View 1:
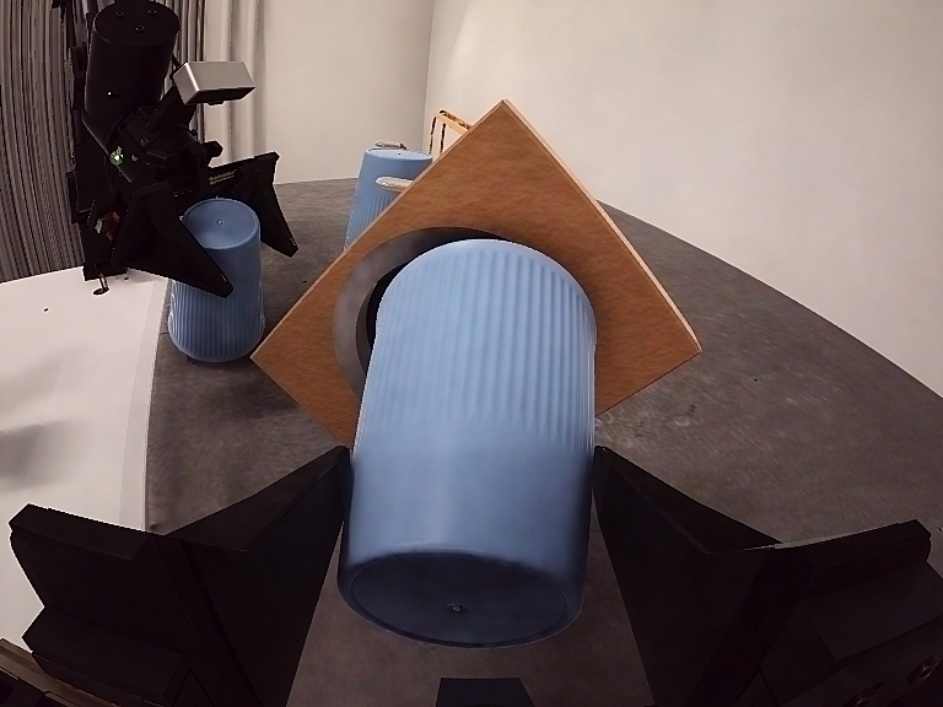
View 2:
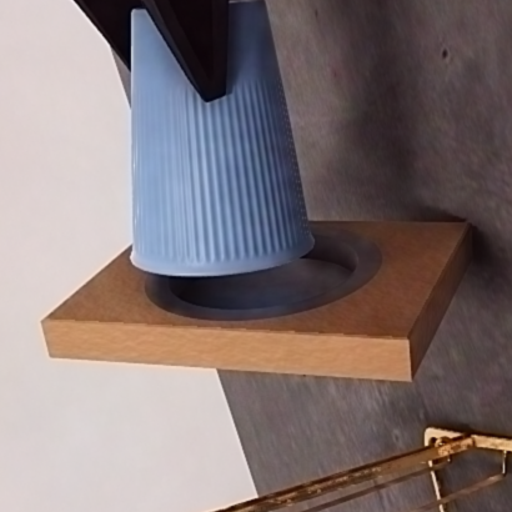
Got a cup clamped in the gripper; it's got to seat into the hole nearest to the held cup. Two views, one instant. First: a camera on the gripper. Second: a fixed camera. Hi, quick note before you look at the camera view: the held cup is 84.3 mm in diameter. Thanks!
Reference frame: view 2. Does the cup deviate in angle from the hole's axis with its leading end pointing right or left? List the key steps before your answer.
Leading end at [222, 250]
50 mm back along its center line: [212, 140]
If it were straight, that would be at [206, 143]
The difference has a component of 6.4 px right
At about 2.28 px/mm, that's 6.4 / 2.28 = 2.8 mm
Its rear end leans asin(2.8 / 50) = 3° that way, so its leading end points left
Answer: left
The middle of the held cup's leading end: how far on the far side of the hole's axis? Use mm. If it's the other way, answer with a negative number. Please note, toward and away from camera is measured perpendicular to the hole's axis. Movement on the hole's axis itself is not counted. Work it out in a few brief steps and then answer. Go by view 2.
View 2: leading end at [222, 250], hole at [262, 268]
View 1: leading end at [485, 340], hole at [454, 354]
Let g be the gap along the axis, d the offset away from view 2's camera, and s the offset to the right in view 2
s ≈ -16.8 mm
In view 2 it looks 10.4 mm out along the axis: 0.93 g + 0.38 d + 0.01 s = 10.4
In view 1 it looks 9.0 mm across the axis (right is positive): 1.0 d - 0.06 s = 9.0
Solving: g = 8.1 mm, d = 8.0 mm
Answer: 8.0
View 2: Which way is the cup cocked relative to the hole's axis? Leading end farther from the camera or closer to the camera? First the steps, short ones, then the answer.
Leading end at [222, 250]
50 mm back along its center line: [212, 140]
If it were straight, that would be at [206, 143]
The difference has a component of 3.4 px farther from the camera
At about 0.62 px/mm, that's 3.4 / 0.62 = 5.5 mm
Its rear end leans asin(5.5 / 50) = 6° that way, so its leading end points closer to the camera
Answer: closer
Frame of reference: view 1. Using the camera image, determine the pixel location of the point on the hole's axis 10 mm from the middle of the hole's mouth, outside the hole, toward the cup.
[450, 367]
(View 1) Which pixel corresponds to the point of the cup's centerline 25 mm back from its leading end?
[481, 382]
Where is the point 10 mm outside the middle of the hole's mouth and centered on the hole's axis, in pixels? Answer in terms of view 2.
[259, 247]
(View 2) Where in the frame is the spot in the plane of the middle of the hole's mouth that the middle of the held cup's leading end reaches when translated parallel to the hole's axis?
[225, 267]
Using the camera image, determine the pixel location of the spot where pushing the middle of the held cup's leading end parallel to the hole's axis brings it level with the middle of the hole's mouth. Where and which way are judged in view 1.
[488, 330]
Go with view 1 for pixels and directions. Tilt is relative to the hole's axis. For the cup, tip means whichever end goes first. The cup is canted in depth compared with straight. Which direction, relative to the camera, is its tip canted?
Toward the camera
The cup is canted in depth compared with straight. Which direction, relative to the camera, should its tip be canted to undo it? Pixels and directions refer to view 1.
Away from the camera
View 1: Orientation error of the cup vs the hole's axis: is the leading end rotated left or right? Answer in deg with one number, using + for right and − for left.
-6
